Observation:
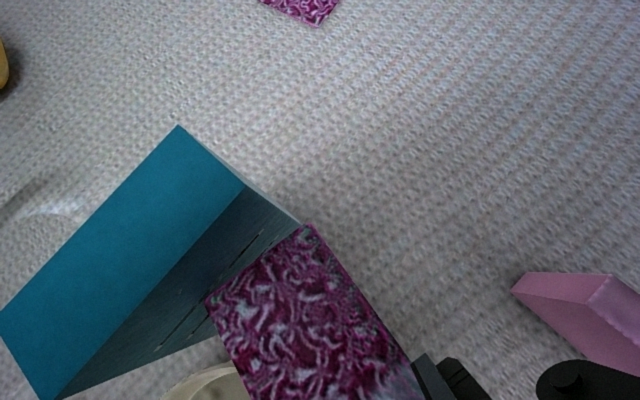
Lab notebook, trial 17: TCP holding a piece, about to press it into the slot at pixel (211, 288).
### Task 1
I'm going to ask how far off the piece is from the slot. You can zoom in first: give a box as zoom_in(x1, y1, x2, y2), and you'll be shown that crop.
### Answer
zoom_in(100, 20, 480, 400)
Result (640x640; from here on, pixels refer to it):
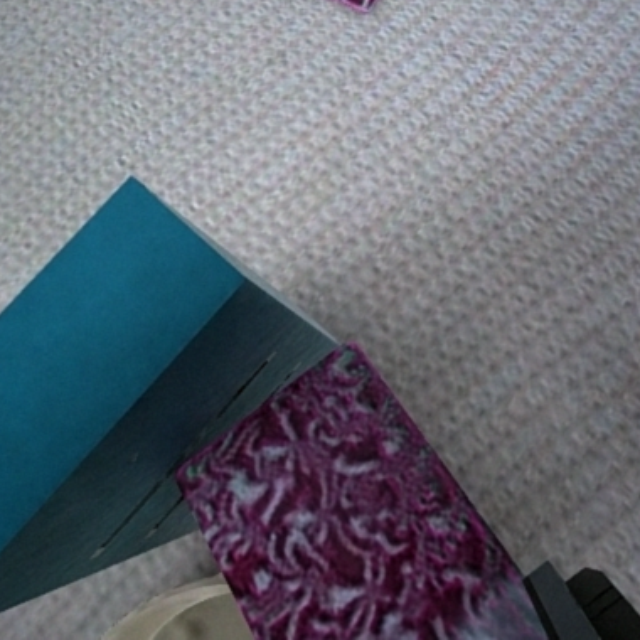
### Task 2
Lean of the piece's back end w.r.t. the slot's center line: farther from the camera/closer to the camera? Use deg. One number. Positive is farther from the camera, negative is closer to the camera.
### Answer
-1.7
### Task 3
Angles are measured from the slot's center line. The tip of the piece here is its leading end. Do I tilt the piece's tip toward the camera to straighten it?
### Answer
Yes.
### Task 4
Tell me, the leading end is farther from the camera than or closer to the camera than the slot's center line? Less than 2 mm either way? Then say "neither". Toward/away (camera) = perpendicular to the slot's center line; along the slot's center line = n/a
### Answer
closer
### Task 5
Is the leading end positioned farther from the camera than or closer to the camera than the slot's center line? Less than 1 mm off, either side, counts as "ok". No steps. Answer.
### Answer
closer
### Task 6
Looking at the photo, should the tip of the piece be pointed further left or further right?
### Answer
It should be pointed further left.
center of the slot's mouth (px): [187, 452]
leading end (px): [262, 404]
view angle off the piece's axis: 70.9°
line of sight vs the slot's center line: 71.3°
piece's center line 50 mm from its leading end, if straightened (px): [412, 552]
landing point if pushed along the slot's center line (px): [247, 390]
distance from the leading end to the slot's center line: 20.6 mm
